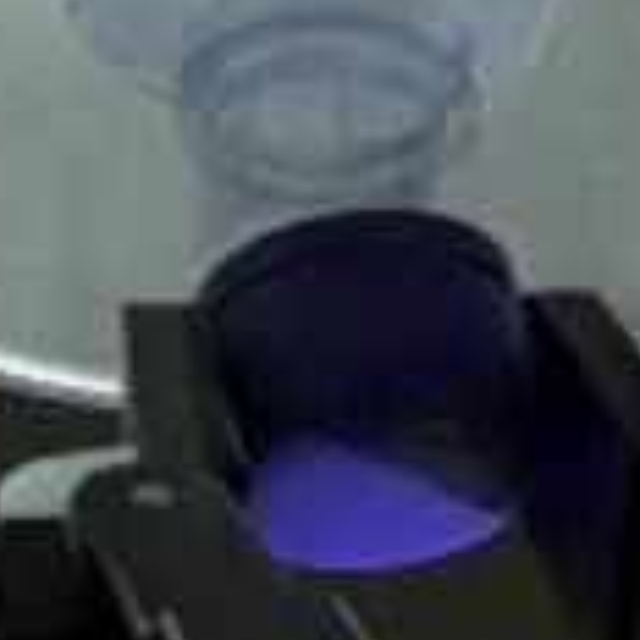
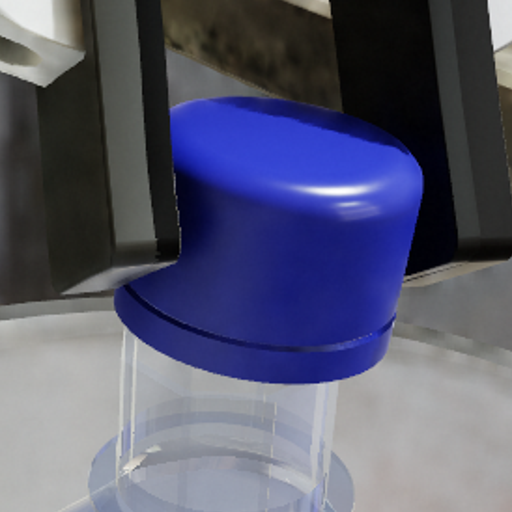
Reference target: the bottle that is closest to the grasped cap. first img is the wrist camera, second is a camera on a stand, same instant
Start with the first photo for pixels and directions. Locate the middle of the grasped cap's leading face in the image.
[353, 304]
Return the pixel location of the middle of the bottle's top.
[327, 281]
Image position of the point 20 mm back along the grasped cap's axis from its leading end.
[380, 489]
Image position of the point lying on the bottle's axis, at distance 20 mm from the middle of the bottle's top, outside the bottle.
[325, 464]
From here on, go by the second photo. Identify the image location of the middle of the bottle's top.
[230, 341]
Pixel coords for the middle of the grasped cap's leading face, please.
[250, 315]
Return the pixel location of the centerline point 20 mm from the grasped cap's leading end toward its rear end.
[282, 153]
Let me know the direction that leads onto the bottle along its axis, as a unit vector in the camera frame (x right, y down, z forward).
[0.02, 0.85, 0.52]
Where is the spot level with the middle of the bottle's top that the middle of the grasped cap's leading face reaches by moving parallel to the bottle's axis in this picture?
[249, 336]
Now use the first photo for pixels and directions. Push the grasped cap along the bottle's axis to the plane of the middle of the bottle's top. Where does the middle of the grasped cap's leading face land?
[353, 280]
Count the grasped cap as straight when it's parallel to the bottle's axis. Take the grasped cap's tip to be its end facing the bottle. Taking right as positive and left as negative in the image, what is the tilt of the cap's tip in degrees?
-7.2°
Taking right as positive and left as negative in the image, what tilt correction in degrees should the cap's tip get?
7.2°
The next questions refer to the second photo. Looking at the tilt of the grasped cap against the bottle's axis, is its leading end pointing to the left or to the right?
Left
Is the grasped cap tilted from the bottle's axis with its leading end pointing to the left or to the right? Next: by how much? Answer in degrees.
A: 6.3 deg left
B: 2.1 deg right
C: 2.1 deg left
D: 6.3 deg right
A
